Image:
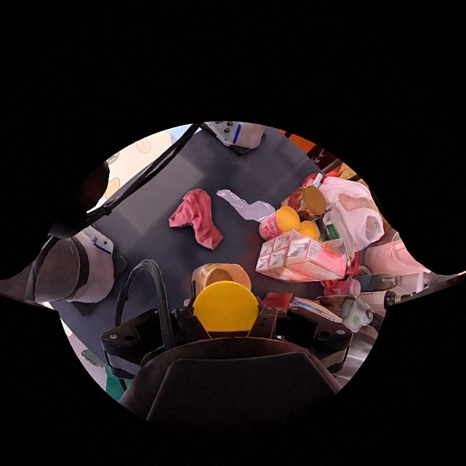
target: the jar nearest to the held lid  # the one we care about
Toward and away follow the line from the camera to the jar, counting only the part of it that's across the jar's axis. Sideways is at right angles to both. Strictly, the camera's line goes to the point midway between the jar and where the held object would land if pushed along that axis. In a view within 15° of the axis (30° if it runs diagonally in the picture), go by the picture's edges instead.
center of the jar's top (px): (229, 287)
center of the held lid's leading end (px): (225, 311)
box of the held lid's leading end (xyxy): [194, 280, 256, 340]
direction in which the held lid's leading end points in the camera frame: [-0.01, 0.16, 0.99]
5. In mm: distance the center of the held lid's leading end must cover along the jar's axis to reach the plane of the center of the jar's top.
Can't tell exactly at this size: about 24 to 45 mm. A closer look would settle it.
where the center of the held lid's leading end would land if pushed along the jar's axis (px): (217, 307)
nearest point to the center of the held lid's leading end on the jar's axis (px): (238, 288)
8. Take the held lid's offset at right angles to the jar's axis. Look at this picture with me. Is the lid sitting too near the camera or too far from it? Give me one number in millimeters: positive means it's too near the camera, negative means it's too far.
+5.7 mm
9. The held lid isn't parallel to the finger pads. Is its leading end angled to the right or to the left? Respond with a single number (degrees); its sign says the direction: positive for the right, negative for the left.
0
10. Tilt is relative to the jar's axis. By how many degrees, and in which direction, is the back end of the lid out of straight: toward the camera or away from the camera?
13°, toward the camera
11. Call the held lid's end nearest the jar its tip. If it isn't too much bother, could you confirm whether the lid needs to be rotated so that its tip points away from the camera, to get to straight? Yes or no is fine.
No
